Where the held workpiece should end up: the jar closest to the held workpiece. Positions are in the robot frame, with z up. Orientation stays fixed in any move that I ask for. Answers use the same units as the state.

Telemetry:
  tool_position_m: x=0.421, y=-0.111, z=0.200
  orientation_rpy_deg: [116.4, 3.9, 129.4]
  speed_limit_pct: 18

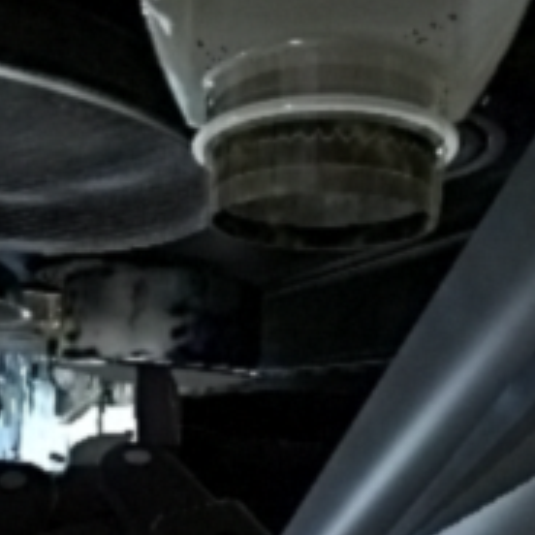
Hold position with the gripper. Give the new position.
x=0.421, y=-0.111, z=0.200
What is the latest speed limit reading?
18%
